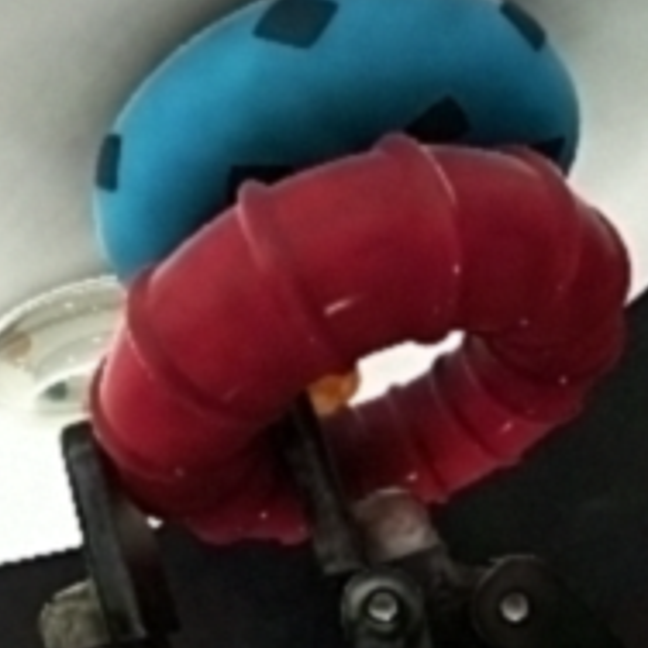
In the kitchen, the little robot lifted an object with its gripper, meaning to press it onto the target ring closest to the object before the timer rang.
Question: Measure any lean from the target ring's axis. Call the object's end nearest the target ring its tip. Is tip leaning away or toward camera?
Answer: away
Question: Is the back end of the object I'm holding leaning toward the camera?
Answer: Yes.
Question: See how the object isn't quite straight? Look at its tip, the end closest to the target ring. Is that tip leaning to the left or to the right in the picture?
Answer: Left
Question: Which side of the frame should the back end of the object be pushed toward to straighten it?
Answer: Left
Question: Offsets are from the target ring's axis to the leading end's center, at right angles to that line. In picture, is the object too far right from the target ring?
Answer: No
